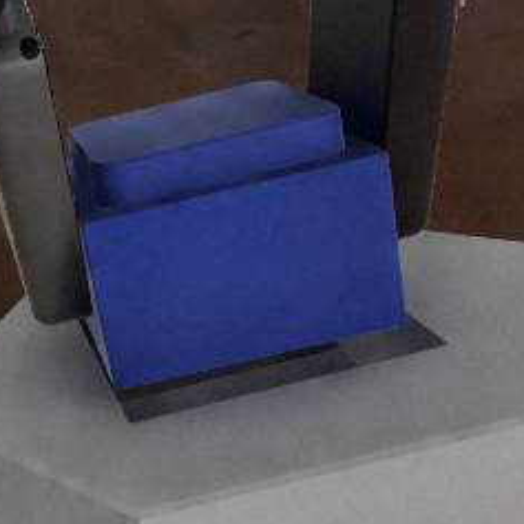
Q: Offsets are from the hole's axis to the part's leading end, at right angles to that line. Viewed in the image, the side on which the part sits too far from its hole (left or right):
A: Left
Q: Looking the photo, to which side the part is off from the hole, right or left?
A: Left
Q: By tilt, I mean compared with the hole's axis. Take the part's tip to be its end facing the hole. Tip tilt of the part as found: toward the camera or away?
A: As found, the tip is tilted 1.6° toward the camera.
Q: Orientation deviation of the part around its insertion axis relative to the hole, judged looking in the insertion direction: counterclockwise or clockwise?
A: clockwise
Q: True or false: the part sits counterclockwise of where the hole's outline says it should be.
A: False.
